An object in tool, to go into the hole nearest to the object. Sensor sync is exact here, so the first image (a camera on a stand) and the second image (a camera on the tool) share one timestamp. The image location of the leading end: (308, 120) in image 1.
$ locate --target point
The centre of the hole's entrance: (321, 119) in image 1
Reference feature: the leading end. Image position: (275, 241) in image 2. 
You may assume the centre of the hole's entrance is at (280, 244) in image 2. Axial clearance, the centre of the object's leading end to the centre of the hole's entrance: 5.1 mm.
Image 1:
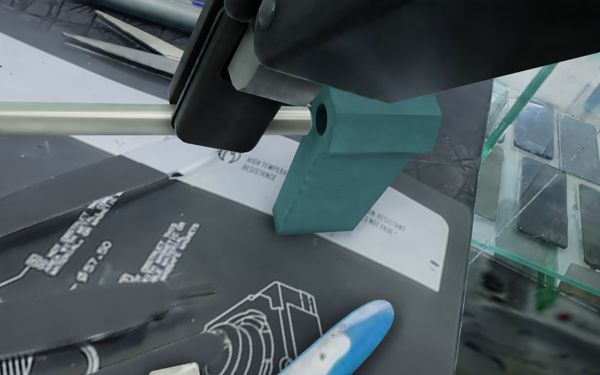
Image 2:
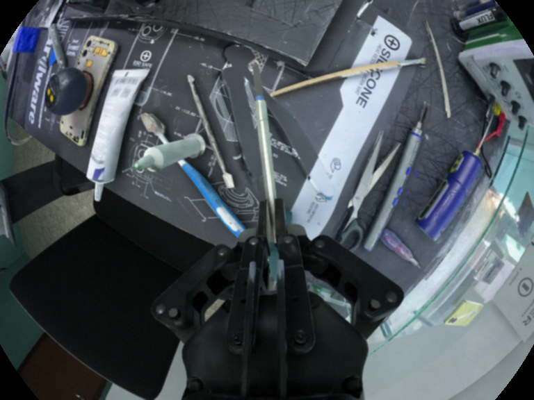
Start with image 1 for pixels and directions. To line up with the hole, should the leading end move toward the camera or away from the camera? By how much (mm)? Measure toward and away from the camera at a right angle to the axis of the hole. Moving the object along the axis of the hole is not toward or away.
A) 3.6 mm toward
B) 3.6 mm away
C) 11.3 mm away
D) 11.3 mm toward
B

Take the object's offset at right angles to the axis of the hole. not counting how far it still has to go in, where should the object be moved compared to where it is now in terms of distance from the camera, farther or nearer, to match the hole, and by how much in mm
farther, 3.6 mm
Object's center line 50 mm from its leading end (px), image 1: (119, 119)
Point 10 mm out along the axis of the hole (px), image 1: (288, 118)
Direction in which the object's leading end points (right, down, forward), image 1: [0.95, -0.03, 0.30]
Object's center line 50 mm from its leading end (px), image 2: (269, 181)
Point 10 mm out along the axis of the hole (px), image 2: (279, 234)
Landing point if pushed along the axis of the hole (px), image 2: (276, 246)
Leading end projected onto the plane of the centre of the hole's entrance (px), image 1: (325, 121)
